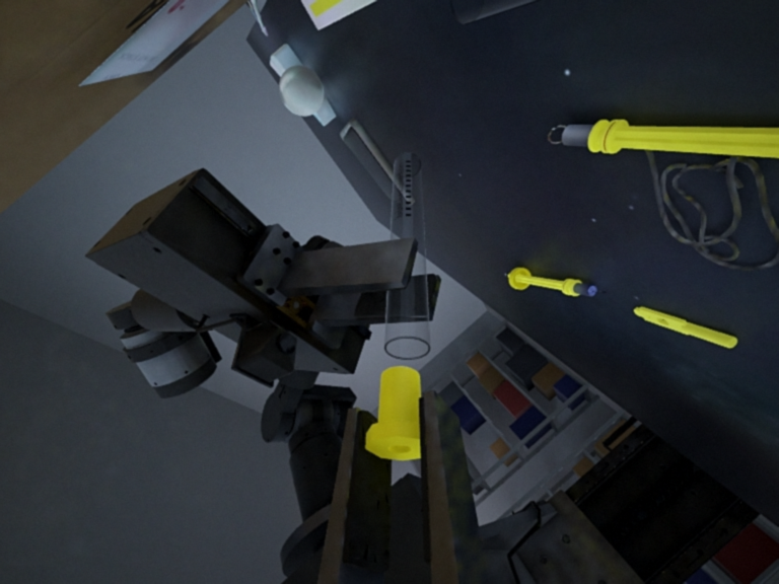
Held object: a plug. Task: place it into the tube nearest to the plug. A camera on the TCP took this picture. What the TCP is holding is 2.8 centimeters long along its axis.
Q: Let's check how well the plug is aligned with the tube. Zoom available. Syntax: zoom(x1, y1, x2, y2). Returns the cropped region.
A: zoom(340, 320, 500, 480)
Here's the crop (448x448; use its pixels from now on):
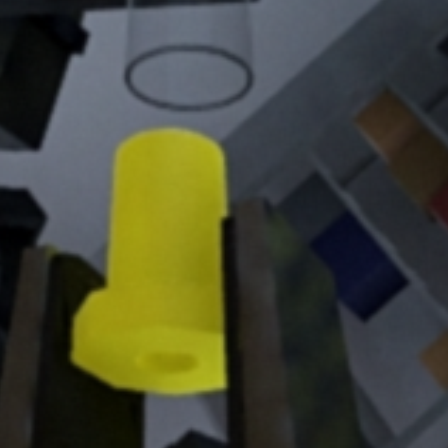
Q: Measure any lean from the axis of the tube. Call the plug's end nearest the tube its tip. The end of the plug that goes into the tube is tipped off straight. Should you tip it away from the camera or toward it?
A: toward
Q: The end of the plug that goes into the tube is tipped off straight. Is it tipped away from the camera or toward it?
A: away
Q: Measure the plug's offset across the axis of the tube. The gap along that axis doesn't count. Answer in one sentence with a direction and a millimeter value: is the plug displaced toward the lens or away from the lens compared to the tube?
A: It is displaced 8.7 mm away from the lens.
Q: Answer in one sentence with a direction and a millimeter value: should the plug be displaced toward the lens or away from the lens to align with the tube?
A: It should be displaced 8.7 mm toward the lens.
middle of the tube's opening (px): [188, 82]
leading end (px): [169, 157]
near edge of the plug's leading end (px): [169, 127]
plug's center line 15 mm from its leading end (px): [168, 256]
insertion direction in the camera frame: [0.04, -0.78, 0.63]
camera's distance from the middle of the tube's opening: 13.0 cm
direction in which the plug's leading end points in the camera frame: [0.03, -0.71, 0.70]
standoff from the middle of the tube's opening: 0.76 cm
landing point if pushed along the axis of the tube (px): [170, 109]
